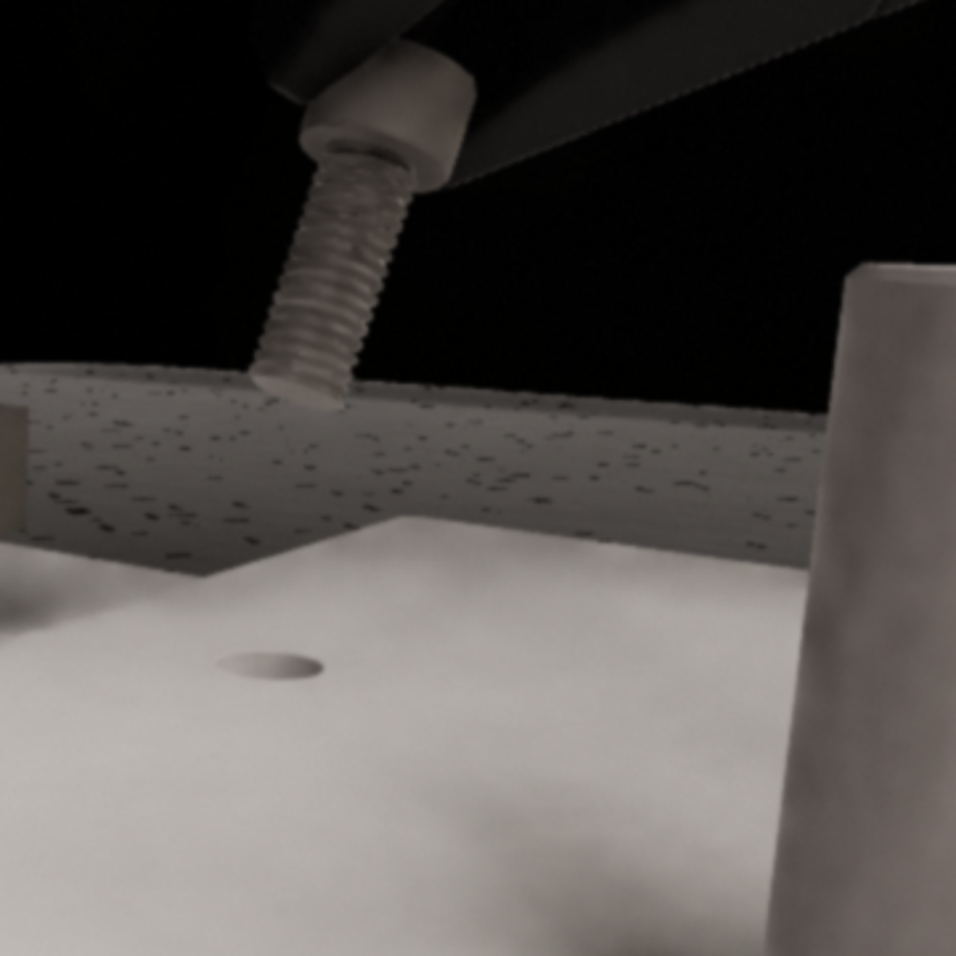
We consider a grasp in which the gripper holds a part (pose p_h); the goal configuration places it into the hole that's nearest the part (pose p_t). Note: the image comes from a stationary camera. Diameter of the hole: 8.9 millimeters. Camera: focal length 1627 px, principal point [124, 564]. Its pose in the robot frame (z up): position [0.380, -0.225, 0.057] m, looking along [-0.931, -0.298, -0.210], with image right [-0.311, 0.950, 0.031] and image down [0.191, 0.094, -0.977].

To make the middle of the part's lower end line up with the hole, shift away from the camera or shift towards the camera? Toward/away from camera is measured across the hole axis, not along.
Away
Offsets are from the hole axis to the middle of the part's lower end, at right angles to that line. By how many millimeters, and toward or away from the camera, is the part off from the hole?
1.3 mm toward the camera.
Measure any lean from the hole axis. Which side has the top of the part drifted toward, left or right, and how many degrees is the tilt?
Right, 15°
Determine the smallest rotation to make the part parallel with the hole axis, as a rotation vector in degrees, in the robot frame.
[11, 20, 0]
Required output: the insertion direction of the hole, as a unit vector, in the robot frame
[0.00, 0.00, -1.00]
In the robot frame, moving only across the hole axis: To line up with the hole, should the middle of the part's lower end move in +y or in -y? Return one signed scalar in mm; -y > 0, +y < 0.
1.1
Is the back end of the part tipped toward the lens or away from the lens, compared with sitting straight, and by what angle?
Away from the lens, 18°
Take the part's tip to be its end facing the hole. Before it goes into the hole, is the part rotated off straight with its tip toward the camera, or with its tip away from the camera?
It's rotated with its tip toward the camera.
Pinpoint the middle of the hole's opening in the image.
[269, 663]
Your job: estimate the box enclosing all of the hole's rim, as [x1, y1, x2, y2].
[216, 649, 322, 678]
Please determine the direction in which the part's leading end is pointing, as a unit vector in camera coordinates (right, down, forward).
[-0.32, 0.94, -0.07]
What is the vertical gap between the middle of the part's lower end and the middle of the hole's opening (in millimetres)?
23.1 mm
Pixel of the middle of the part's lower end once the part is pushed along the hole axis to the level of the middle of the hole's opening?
[279, 668]
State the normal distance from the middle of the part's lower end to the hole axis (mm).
1.6 mm
